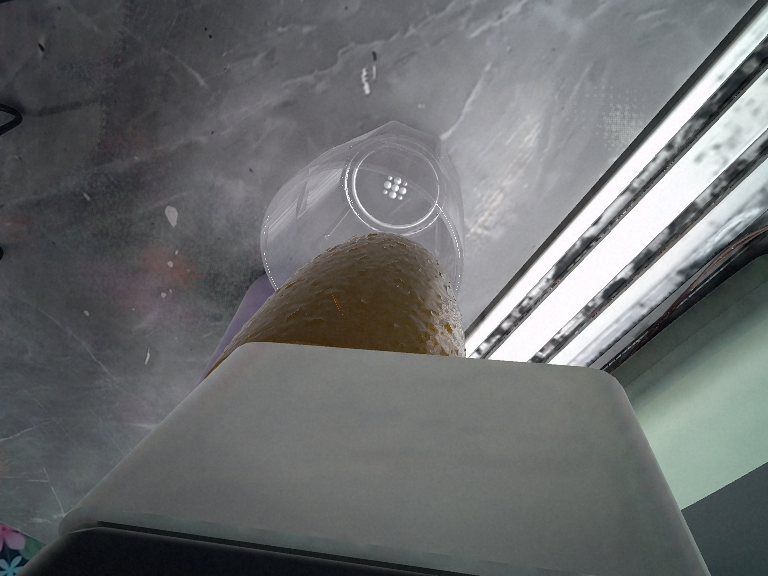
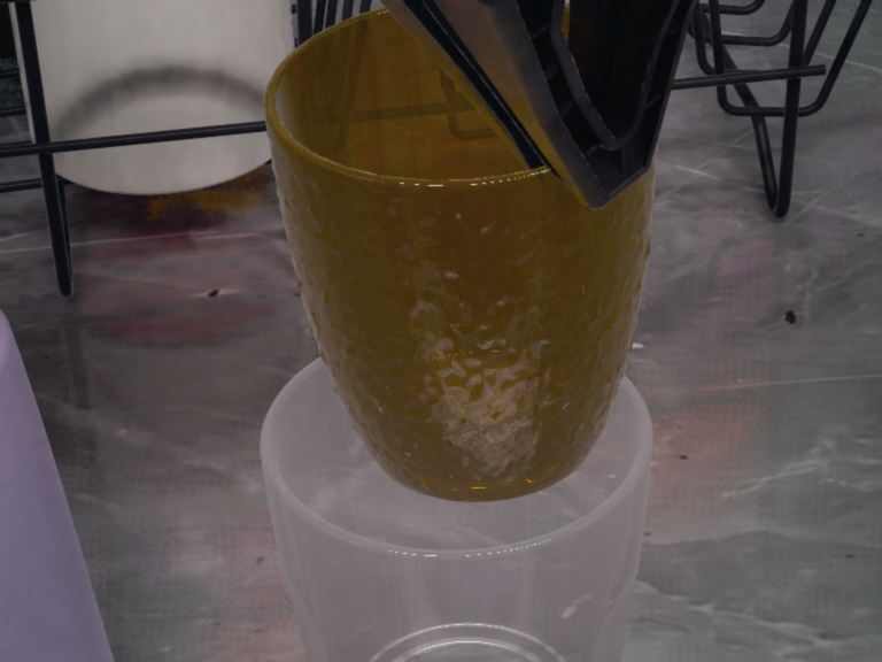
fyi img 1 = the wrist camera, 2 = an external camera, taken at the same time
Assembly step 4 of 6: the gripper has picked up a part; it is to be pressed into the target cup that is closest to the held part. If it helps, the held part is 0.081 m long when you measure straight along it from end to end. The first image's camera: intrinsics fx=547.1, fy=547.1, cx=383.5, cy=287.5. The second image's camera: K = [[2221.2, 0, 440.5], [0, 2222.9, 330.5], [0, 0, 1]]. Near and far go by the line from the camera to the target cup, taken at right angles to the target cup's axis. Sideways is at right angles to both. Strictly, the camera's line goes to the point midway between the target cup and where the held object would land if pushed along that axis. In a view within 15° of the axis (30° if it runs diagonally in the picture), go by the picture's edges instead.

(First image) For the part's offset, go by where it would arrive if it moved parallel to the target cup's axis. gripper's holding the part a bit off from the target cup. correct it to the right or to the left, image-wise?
to the left
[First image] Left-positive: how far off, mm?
-14.1 mm
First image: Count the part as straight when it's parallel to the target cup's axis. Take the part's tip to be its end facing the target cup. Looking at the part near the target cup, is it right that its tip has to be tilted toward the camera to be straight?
No
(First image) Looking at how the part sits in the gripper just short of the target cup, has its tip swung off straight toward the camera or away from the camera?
Its tip has swung 1.7° toward the camera.
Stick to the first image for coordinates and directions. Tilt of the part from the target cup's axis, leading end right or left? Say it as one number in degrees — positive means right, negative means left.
0.4
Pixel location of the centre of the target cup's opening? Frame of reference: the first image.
(358, 262)
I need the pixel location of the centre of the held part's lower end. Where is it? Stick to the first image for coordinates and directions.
(387, 286)
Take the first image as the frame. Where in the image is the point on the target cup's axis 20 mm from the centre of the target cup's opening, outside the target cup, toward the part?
(345, 289)
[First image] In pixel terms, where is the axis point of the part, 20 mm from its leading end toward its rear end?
(375, 316)
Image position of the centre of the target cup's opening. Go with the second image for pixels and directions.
(455, 428)
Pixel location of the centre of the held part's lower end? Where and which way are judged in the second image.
(482, 430)
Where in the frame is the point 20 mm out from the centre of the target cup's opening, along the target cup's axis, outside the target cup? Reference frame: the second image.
(453, 352)
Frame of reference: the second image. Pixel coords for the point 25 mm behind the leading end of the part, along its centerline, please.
(476, 330)
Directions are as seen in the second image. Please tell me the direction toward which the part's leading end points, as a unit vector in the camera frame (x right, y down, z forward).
[0.06, 0.82, 0.57]
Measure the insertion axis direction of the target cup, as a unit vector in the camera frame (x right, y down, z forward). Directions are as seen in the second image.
[0.03, 0.82, 0.57]
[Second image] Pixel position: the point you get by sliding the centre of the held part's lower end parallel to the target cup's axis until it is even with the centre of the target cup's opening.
(483, 465)
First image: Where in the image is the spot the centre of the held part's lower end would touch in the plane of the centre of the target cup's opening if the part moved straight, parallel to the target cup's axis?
(392, 274)
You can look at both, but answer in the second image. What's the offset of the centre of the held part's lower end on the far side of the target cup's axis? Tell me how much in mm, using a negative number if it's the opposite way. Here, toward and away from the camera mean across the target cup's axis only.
-13.0
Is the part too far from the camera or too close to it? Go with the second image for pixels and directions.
Too close to the camera, by 13.0 mm.
